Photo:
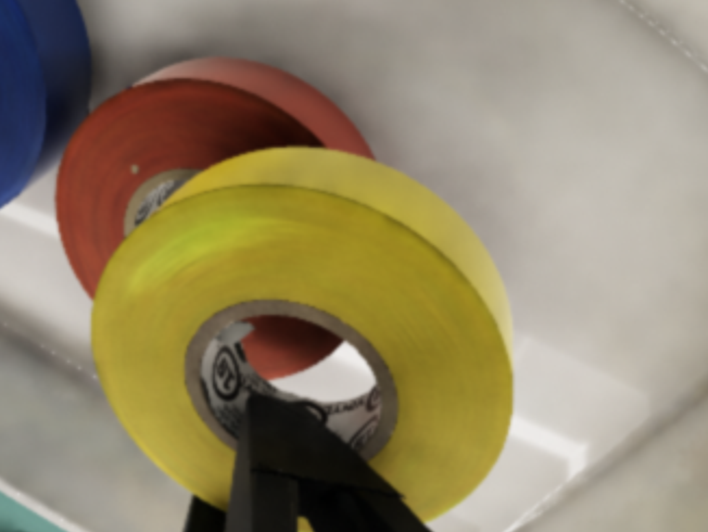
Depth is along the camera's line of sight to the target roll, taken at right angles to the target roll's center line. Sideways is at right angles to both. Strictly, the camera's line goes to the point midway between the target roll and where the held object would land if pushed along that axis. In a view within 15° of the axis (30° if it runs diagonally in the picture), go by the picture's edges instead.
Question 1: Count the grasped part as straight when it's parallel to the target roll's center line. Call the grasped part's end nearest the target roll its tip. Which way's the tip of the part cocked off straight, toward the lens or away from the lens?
Away
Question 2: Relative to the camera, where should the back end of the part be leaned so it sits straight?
Away from the camera
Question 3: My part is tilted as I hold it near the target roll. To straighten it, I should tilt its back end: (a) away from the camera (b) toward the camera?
a
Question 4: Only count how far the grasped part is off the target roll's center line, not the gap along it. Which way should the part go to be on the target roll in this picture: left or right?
left
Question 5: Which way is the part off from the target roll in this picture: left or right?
right
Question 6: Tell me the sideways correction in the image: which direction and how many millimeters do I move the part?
Left, 29.1 mm
